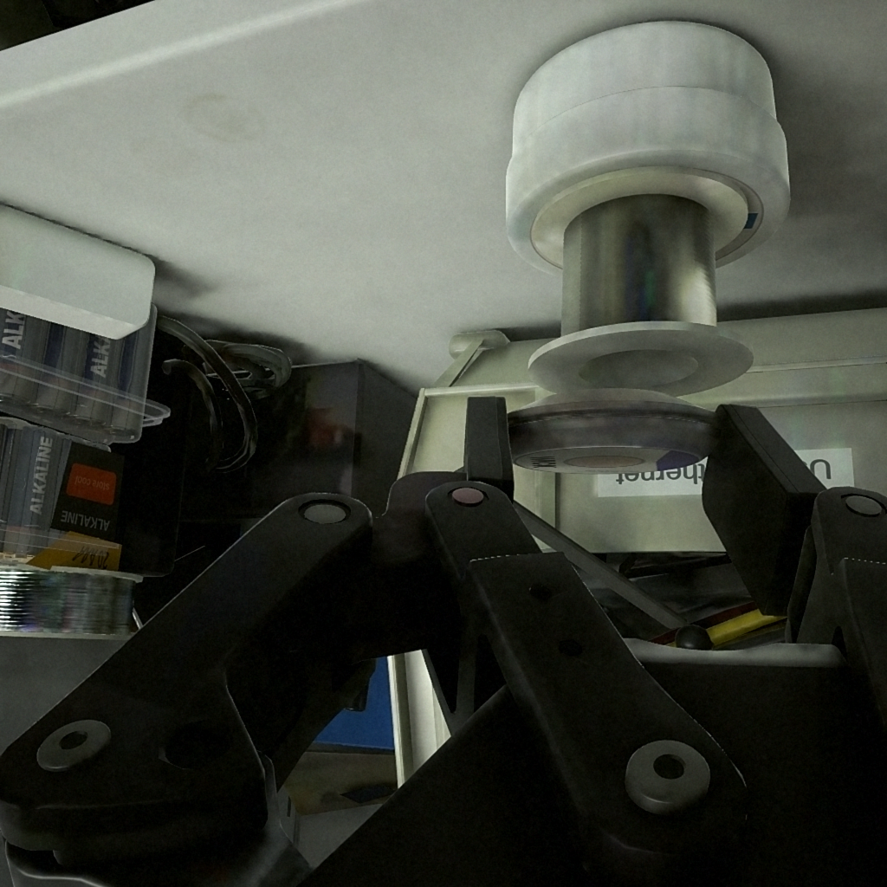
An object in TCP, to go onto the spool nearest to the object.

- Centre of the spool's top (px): (637, 370)
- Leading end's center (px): (605, 404)
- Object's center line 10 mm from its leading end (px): (606, 455)
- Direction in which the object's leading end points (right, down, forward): [0.02, -0.99, 0.17]
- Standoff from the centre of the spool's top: 7.7 mm
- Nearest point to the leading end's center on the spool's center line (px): (638, 408)
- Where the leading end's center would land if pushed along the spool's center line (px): (605, 366)

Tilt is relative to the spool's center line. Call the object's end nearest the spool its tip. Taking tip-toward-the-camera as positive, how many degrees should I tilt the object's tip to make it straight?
-4.1 degrees

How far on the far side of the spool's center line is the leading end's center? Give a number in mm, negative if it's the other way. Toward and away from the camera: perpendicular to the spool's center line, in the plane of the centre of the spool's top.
-3.3
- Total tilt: 4.1 degrees
